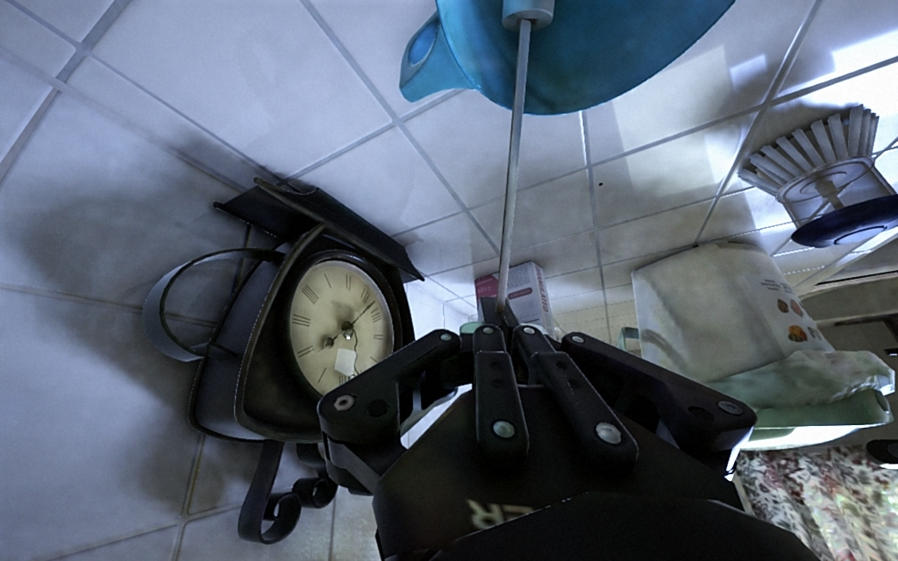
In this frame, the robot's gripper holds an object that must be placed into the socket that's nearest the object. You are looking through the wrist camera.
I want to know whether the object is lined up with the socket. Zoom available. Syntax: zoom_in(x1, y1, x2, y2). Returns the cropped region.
zoom_in(460, 0, 570, 110)
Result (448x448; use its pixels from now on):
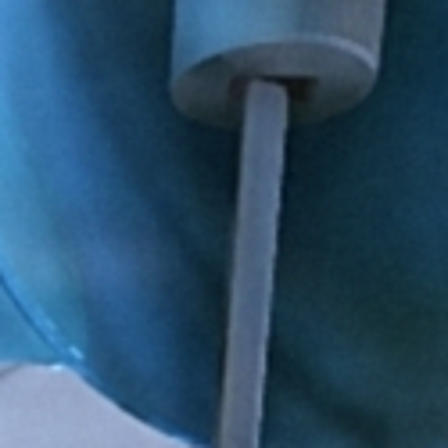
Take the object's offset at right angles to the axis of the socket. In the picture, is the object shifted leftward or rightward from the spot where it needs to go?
It's shifted leftward.
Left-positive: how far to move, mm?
-1 mm
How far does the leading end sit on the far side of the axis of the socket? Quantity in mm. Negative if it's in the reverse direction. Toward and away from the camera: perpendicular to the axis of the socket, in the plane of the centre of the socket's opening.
-4
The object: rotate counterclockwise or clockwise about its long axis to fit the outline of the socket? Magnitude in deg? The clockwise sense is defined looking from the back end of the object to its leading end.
Unclear from this view: probably between 1 degree clockwise and 32 degrees counterclockwise. I'd look again from closer, or from another side.
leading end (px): [264, 85]
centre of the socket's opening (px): [271, 89]
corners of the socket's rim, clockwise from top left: [233, 74], [322, 76], [307, 102], [221, 100]
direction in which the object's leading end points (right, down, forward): [0.03, -0.94, -0.33]
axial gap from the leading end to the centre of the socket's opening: 1 mm
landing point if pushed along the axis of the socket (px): [265, 69]
